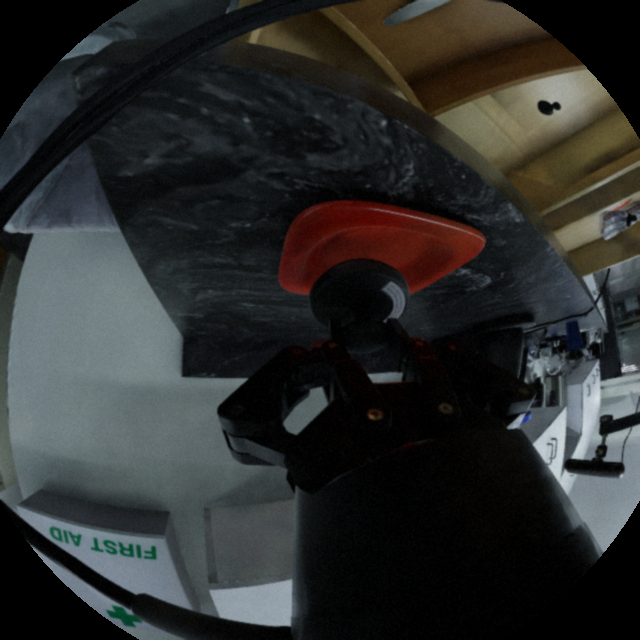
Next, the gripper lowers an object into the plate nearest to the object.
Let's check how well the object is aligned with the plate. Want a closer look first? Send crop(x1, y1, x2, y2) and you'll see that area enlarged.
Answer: crop(190, 110, 500, 420)
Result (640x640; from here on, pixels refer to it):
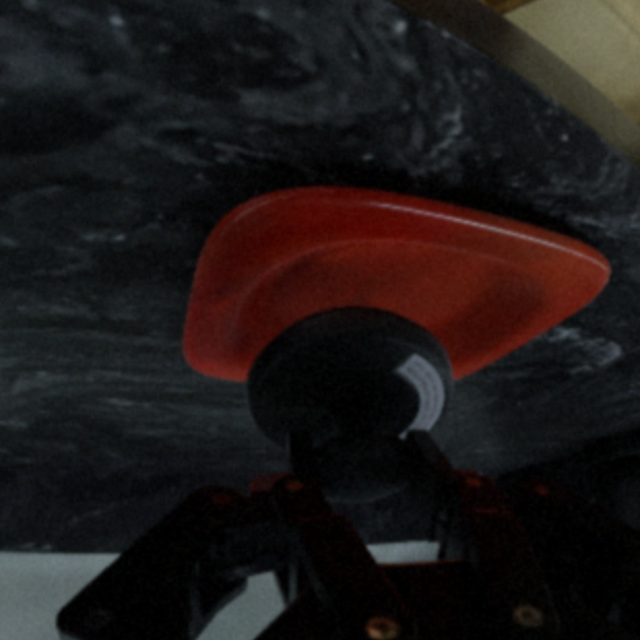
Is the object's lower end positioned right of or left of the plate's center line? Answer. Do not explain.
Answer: Left
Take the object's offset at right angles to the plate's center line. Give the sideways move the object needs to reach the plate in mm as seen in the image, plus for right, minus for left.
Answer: +15 mm
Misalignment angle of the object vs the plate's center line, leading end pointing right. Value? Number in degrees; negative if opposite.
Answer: -4
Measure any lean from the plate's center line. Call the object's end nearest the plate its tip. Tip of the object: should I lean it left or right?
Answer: Right.
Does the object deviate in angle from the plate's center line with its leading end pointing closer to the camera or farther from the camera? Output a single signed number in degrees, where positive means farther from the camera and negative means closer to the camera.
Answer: 25
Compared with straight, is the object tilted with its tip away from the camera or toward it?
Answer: It's tilted with its tip away from the camera.
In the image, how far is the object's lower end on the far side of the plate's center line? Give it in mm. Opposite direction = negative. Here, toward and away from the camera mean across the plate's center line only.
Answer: -7
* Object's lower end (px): (347, 376)
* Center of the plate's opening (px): (382, 330)
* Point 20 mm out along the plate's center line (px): (388, 378)
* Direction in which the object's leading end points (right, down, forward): [-0.01, -0.79, 0.61]
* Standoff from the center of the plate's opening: 20 mm
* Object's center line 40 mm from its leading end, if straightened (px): (356, 484)
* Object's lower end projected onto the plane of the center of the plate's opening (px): (343, 327)
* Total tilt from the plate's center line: 25°
